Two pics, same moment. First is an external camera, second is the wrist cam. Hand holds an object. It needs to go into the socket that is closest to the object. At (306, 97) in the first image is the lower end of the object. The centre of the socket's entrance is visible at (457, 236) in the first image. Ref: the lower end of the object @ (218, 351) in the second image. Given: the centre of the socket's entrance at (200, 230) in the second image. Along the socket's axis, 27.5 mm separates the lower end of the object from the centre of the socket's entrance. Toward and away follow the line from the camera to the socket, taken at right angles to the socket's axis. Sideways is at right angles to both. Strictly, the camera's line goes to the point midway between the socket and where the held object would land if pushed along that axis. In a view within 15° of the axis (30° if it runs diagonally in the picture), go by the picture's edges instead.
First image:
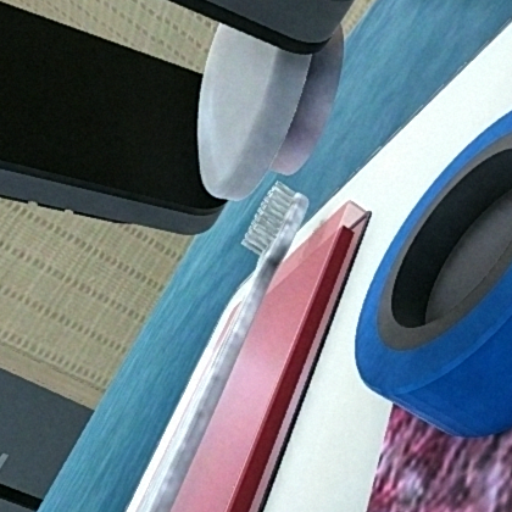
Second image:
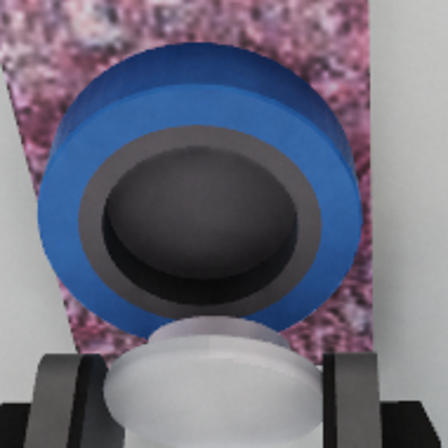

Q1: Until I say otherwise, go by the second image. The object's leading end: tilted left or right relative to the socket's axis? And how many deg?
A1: 1° right
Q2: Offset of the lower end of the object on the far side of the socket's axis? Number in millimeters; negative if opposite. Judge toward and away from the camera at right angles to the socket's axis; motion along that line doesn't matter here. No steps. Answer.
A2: -0.4
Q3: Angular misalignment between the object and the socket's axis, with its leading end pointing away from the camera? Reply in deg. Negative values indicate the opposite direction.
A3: -20
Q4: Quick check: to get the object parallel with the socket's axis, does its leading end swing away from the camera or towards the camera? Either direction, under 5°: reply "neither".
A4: away
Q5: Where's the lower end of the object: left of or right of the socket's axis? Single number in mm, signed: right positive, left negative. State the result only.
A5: +3.2
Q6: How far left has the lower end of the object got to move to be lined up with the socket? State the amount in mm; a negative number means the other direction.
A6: +3.2
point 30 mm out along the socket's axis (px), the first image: (277, 100)
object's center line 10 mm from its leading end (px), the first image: (224, 64)
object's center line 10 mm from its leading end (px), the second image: (215, 421)
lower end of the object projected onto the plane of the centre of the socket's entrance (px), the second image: (221, 229)
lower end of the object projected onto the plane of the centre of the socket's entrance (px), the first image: (472, 225)
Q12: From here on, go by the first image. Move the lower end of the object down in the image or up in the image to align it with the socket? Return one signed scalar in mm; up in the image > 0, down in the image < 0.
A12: -2.4
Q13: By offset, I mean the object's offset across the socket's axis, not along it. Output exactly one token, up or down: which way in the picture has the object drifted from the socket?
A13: up
